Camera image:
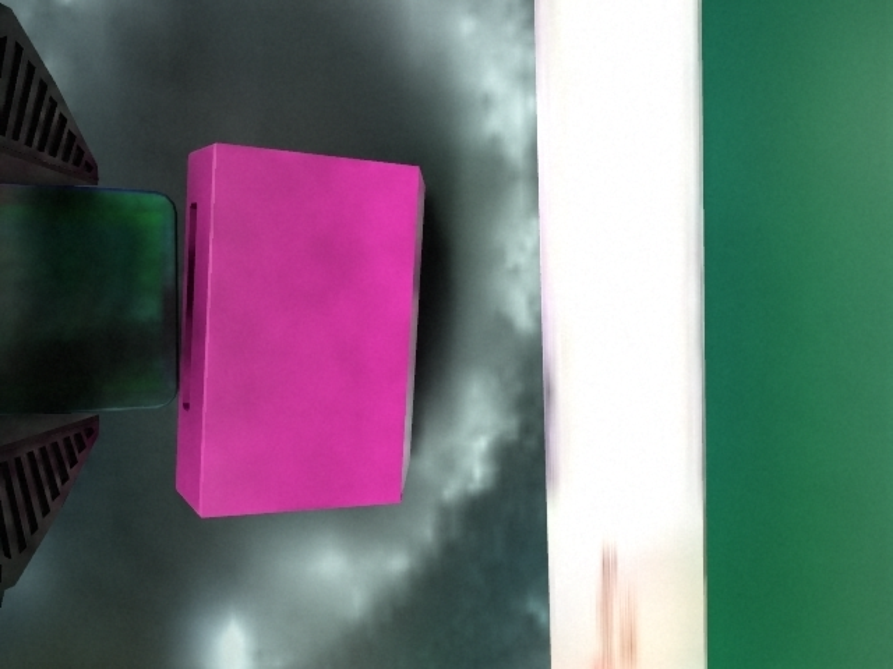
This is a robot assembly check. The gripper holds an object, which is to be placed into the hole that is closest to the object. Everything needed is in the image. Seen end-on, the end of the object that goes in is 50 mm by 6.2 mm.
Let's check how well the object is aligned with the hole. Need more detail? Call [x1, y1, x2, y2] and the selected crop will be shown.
[0, 70, 480, 550]
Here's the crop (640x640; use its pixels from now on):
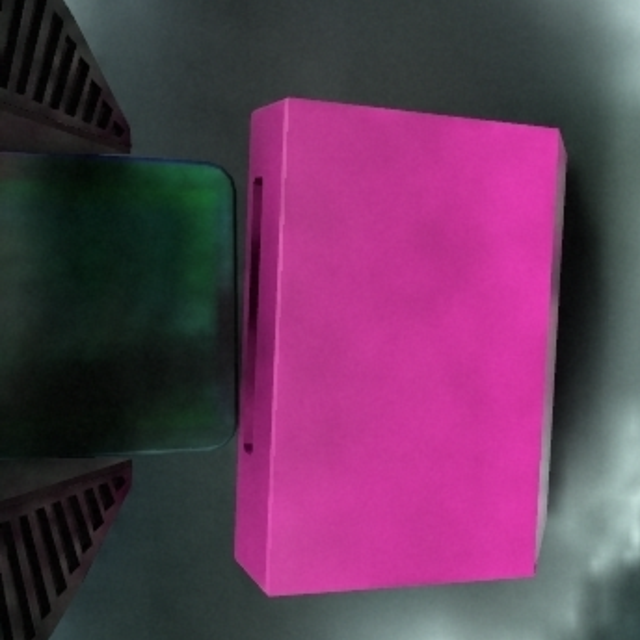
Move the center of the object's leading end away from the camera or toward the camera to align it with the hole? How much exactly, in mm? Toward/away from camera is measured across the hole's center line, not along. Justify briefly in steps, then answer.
Leading end at (234, 307), hole at (252, 316)
Gap along the axis ≈ 5.3 mm
Pushed straight in, it lands at (264, 308)
Its miss has a component of 11.2 px toward the camera
Scale that way ≈ 1.28 px/mm
Offset = 11.2 / 1.28 = 8.8 mm
=> away, 8.8 mm
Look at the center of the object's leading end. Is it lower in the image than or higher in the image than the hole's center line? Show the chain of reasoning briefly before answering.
Leading end at (234, 307), hole at (252, 316)
Gap along the axis ≈ 5.3 mm
Pushed straight in, it lands at (264, 308)
Its miss has a component of 8.5 px up in the image
Scale that way ≈ 5.51 px/mm
Offset = 8.5 / 5.51 = 1.5 mm
=> higher
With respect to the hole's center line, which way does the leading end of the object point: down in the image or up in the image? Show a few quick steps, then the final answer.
Leading end at (234, 307)
30 mm back along its center line: (48, 306)
If it were straight, that would be at (47, 300)
The difference has a component of 5.7 px down in the image
At about 6.08 px/mm, that's 5.7 / 6.08 = 0.9 mm
Its rear end leans asin(0.9 / 30) = 2° that way, so its leading end points up in the image
=> up
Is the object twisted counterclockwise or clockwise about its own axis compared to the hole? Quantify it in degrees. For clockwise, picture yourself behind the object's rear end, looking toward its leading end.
counterclockwise, 3°
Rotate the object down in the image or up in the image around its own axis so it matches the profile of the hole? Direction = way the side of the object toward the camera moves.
down
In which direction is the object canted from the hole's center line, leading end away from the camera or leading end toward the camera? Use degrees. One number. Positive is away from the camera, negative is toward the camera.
1
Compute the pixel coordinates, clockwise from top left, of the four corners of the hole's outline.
(253, 177), (263, 176), (252, 456), (243, 450)
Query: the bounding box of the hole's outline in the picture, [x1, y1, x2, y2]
[243, 176, 263, 456]
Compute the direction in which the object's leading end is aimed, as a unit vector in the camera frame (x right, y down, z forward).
[0.87, -0.01, 0.49]
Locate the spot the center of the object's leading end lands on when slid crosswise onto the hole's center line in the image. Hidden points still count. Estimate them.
(223, 315)
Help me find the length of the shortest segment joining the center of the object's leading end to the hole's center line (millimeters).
8.9 mm
